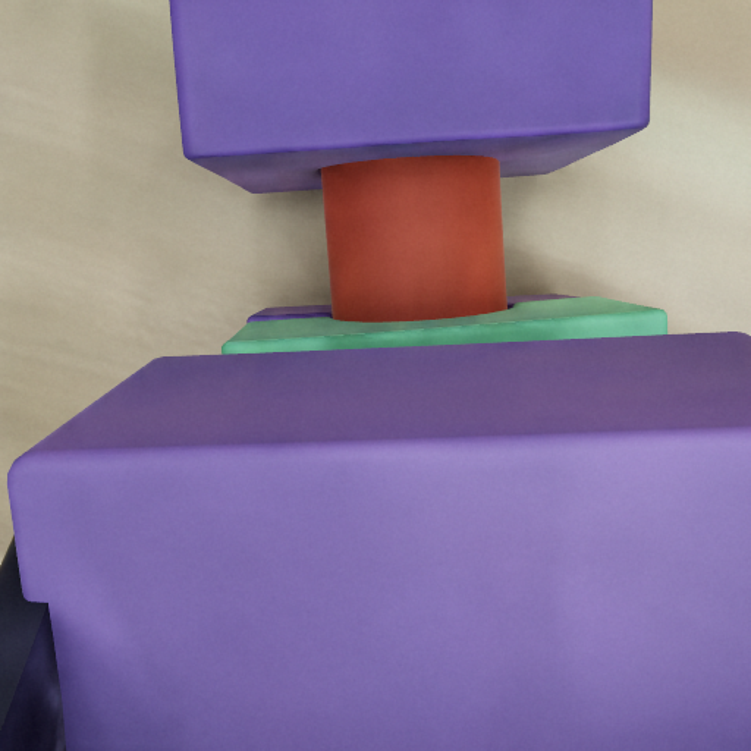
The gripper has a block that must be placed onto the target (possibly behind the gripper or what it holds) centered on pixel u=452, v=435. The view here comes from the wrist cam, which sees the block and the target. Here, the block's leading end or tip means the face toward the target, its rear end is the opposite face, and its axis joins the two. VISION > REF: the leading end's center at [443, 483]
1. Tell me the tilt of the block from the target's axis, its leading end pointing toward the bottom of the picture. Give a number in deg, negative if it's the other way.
-6
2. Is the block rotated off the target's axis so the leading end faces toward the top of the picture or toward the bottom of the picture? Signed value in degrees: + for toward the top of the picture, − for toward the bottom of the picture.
6
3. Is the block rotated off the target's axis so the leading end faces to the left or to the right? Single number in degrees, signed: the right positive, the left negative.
5
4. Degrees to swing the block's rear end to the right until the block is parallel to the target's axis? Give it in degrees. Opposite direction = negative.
5
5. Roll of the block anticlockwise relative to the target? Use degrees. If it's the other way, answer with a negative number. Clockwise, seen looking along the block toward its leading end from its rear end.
-1
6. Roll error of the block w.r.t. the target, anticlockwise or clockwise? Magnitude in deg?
1° clockwise
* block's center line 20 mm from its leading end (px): [449, 553]
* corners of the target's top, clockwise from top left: [219, 342], [670, 309], [674, 523], [240, 557]
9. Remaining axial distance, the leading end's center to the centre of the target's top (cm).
Can't tell exactly from nearly end-on: roughly 2.3 to 3.8 cm. A side view would settle it.
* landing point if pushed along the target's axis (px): [424, 436]
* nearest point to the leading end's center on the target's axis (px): [479, 482]
